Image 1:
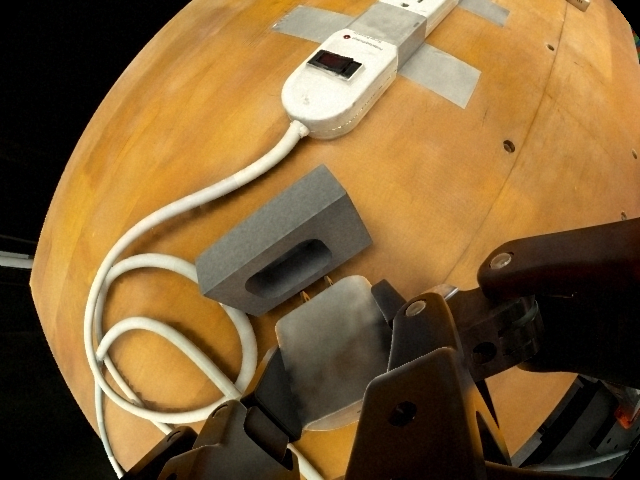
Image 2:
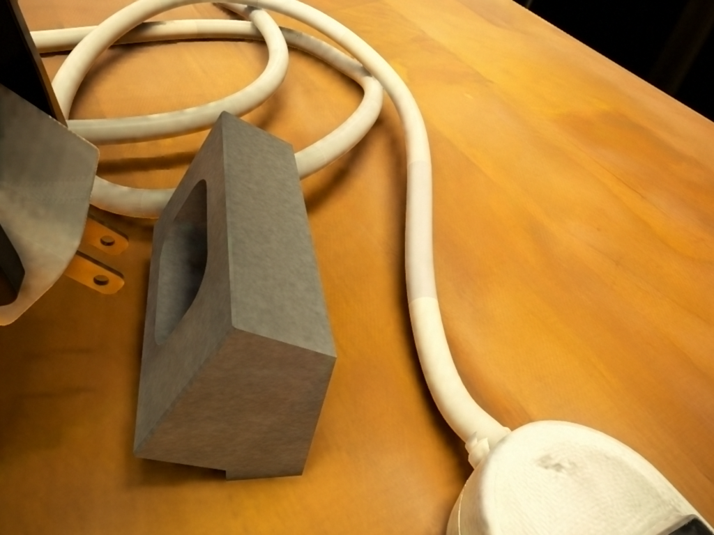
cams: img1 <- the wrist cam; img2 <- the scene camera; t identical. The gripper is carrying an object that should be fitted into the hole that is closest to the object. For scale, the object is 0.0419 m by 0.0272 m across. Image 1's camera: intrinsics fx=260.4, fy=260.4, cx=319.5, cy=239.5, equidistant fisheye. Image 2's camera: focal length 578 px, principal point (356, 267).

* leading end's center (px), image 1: (315, 286)
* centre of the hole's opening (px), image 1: (289, 271)
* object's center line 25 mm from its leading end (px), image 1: (334, 330)
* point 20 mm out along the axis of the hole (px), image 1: (305, 307)
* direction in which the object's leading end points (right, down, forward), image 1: [-0.30, -0.56, 0.77]
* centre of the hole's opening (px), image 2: (181, 257)
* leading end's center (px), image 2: (122, 267)
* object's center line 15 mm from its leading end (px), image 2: (58, 233)
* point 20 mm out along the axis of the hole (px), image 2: (96, 228)
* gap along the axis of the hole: 12.9 mm
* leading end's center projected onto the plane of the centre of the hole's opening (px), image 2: (177, 284)
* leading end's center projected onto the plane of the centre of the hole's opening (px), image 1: (304, 264)
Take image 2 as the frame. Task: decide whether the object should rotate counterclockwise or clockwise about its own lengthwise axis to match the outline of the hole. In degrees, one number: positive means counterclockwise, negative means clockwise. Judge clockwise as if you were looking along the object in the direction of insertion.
0
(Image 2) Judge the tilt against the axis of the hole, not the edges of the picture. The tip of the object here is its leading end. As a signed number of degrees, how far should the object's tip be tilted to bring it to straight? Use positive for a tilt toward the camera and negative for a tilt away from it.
+10°
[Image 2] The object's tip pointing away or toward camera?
away
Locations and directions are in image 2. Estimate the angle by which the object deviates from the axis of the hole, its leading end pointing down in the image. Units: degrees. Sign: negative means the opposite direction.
11
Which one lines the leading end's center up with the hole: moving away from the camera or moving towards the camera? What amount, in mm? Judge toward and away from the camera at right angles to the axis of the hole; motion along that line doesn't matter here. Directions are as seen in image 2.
4.8 mm away
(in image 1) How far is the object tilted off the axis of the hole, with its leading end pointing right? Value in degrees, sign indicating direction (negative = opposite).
3
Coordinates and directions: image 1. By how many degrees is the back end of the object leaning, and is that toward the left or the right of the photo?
3°, toward the left.
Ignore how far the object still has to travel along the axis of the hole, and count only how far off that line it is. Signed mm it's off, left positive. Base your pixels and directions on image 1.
-8.0 mm
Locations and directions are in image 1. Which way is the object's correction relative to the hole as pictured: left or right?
Left
